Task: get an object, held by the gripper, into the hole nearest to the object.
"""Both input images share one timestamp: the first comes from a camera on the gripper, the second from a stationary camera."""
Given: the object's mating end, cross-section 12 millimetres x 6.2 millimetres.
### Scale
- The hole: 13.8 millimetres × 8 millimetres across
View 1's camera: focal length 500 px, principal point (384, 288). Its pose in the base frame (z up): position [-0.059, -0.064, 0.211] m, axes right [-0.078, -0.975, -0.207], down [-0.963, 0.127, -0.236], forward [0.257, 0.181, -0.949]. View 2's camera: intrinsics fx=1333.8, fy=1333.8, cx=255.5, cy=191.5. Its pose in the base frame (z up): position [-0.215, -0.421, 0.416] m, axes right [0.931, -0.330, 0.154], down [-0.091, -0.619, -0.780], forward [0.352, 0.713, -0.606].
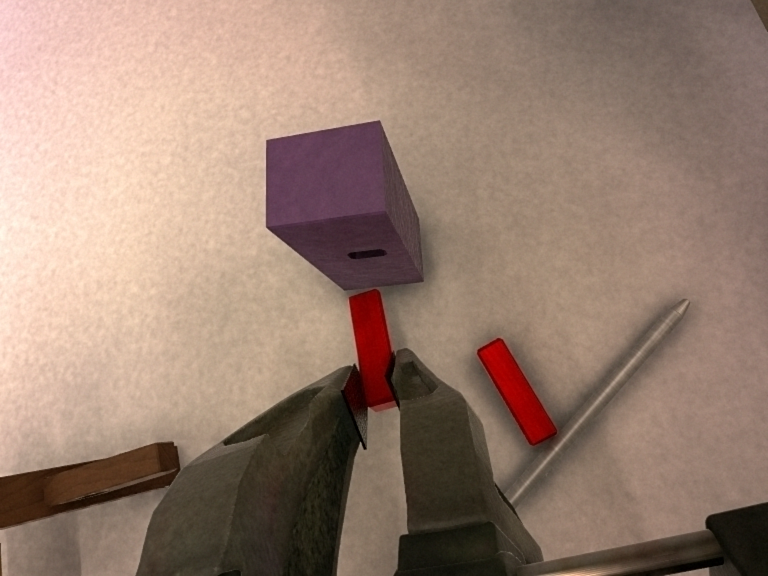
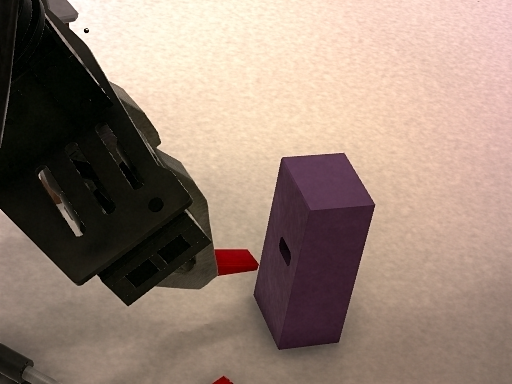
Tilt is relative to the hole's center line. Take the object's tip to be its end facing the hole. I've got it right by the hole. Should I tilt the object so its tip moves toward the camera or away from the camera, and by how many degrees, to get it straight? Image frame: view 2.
Tip toward the camera, 16°

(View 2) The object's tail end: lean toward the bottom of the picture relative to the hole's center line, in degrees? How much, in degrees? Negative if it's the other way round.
-1

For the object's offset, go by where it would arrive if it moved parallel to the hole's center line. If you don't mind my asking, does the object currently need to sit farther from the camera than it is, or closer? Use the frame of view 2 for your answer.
closer

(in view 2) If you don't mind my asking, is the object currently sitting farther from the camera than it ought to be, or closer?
farther

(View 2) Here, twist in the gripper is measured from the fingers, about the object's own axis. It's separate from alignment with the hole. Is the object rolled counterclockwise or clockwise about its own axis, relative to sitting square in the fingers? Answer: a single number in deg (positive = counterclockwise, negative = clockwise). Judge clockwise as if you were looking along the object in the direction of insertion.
0

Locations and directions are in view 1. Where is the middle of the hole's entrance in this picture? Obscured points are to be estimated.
(367, 254)

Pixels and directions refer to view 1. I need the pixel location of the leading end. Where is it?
(363, 293)

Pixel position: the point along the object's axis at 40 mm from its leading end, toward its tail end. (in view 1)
(385, 400)

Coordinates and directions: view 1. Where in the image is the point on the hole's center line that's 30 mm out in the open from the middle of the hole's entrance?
(371, 338)

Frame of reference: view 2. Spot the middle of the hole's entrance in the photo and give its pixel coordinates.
(284, 251)

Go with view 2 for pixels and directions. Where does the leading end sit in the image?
(253, 259)

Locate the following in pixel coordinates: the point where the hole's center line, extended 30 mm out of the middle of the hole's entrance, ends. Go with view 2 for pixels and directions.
(219, 257)

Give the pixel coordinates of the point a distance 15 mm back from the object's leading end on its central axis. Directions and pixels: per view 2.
(224, 261)

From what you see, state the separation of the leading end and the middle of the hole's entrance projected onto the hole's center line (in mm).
12.4 mm

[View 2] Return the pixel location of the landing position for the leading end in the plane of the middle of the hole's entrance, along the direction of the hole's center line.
(279, 257)

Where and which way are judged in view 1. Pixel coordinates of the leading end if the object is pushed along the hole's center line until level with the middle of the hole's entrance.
(362, 260)

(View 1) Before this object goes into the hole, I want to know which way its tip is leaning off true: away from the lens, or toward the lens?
Away from the lens

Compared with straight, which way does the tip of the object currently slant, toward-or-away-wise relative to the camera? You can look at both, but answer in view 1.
Away from the camera
